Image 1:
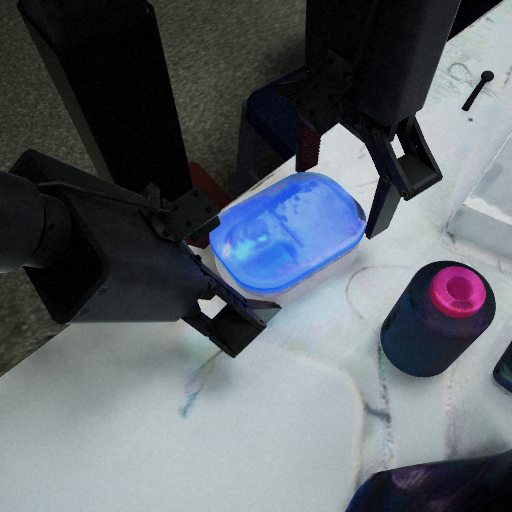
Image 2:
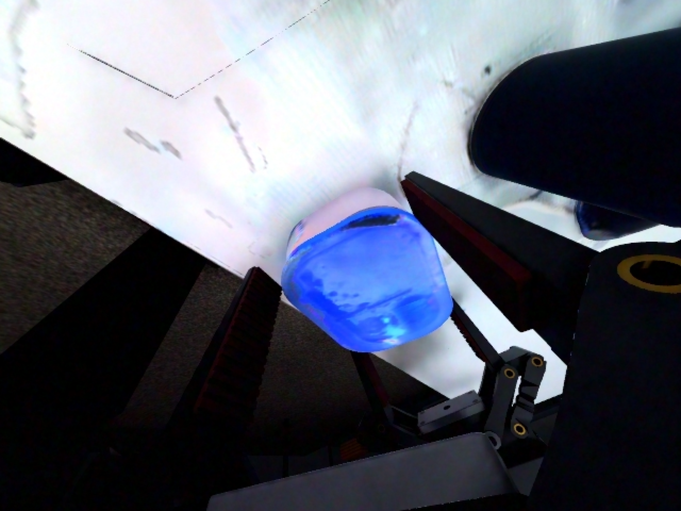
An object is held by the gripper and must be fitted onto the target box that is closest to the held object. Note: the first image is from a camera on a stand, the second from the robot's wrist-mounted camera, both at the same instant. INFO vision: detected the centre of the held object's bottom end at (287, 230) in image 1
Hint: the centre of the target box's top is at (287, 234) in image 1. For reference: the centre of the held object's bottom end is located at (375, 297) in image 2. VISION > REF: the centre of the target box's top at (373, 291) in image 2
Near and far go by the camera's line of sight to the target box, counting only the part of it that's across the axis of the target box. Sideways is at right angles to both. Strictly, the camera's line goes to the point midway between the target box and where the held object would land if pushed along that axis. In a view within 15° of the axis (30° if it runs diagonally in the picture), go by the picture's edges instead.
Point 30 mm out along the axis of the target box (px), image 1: (289, 215)
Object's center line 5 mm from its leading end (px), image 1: (287, 226)
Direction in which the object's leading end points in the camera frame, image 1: [0.06, 0.55, 0.83]
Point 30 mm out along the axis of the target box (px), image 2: (389, 325)
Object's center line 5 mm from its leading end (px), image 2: (376, 302)
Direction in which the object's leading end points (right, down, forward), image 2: [-0.10, -0.61, 0.79]
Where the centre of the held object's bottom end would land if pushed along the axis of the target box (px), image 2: (372, 291)
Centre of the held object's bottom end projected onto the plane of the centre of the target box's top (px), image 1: (287, 233)
